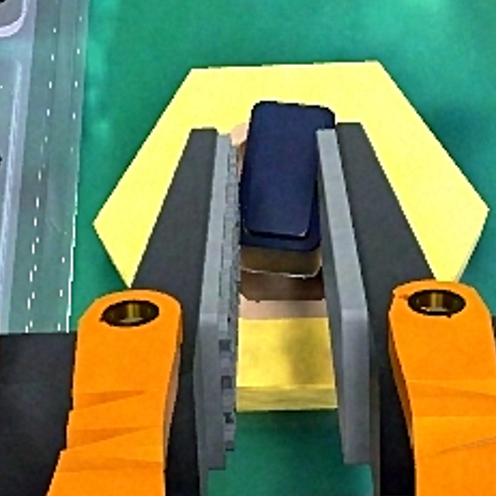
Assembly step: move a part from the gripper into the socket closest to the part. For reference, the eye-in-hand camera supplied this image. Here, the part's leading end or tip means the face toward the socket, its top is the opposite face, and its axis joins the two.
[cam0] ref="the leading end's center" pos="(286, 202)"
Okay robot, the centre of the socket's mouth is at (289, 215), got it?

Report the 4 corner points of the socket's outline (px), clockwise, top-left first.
(237, 137), (337, 133), (345, 298), (238, 302)

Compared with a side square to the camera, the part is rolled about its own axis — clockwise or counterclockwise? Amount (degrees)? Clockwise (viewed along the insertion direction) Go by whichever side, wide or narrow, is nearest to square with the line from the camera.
9.8 degrees clockwise

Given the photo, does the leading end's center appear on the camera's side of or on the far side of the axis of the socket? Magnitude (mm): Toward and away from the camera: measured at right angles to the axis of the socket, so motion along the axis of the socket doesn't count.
0.2 mm to the far side

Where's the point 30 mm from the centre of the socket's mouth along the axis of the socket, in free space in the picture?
(283, 145)

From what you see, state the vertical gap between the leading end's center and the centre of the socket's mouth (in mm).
5.9

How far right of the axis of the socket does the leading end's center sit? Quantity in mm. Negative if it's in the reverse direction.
-0.3

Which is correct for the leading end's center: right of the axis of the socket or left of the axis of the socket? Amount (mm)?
0.3 mm left

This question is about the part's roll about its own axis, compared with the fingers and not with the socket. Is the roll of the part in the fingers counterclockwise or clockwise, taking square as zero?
Clockwise

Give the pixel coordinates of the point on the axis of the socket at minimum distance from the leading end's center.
(288, 203)

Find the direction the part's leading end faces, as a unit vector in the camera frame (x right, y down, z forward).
[0.04, 0.52, 0.85]

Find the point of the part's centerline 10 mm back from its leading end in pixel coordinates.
(285, 175)

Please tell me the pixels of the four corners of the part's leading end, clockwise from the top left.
(255, 130), (336, 138), (319, 280), (233, 270)

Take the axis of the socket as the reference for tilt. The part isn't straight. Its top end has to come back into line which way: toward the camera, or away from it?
toward

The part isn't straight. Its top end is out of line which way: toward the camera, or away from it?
away

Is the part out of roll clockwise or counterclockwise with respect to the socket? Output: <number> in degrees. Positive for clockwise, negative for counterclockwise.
8.7

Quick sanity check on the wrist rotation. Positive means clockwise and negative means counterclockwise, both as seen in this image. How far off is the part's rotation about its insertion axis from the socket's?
8.7°

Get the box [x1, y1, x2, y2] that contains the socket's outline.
[237, 133, 345, 302]

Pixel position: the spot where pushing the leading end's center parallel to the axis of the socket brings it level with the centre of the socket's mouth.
(287, 214)
